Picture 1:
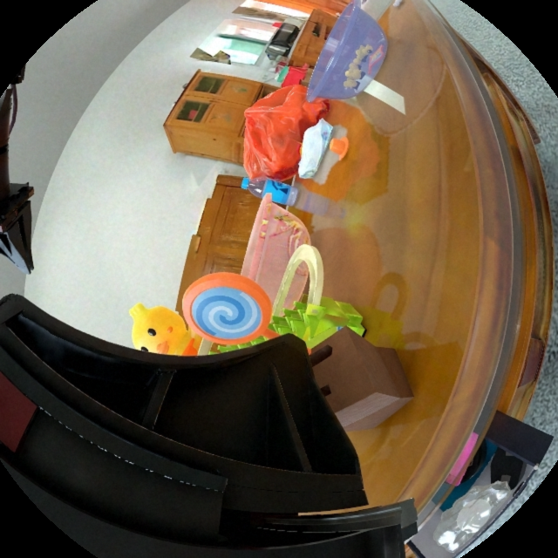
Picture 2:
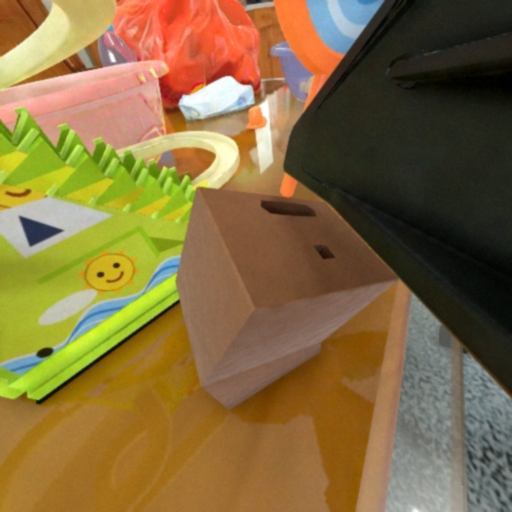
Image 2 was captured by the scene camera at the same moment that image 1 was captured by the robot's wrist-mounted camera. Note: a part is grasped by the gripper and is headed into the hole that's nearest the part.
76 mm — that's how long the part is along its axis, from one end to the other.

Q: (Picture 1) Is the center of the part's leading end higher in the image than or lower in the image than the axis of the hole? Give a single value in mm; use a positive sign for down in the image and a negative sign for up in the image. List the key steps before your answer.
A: Leading end at (309, 352), hole at (315, 358)
Gap along the axis ≈ 2.3 mm
Pushed straight in, it lands at (311, 353)
Its miss has a component of 3.2 px up in the image
Scale that way ≈ 1.73 px/mm
Offset = 3.2 / 1.73 = 1.8 mm
Answer: -1.8

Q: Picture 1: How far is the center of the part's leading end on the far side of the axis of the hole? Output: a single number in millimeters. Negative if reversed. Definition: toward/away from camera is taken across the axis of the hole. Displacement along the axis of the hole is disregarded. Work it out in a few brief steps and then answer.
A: Picture 1: leading end at (309, 352), hole at (315, 358)
Picture 2: leading end at (285, 196), hole at (290, 208)
Let g be the gap along the axis, d the offset away from picture 1's camera, and s the offset downward in picture 1
s ≈ -1.8 mm
In picture 1 it looks 4.3 mm out along the axis: 0.62 g + 0.78 d + 0.01 s = 4.3
In picture 2 it looks 2.9 mm out along the axis: 0.91 g + 0.02 d - 0.41 s = 2.9
Solving: g = 2.3 mm, d = 3.7 mm
Answer: 3.7

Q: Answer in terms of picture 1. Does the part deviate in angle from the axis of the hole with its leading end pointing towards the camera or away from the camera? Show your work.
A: Leading end at (309, 352)
50 mm back along its center line: (234, 316)
If it were straight, that would be at (241, 320)
The difference has a component of 9.8 px away from the camera
At about 1.1 px/mm, that's 9.8 / 1.1 = 8.9 mm
Its tail end leans asin(8.9 / 50) = 10° that way, so its leading end points towards the camera
Answer: towards

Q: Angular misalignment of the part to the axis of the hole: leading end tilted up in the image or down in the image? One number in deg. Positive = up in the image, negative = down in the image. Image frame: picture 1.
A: 0
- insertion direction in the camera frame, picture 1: [0.68, 0.48, 0.55]
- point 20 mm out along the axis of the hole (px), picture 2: (322, 152)
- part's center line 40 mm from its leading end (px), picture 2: (333, 40)
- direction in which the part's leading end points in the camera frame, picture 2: [-0.21, 0.77, 0.60]
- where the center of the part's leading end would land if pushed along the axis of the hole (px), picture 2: (282, 201)
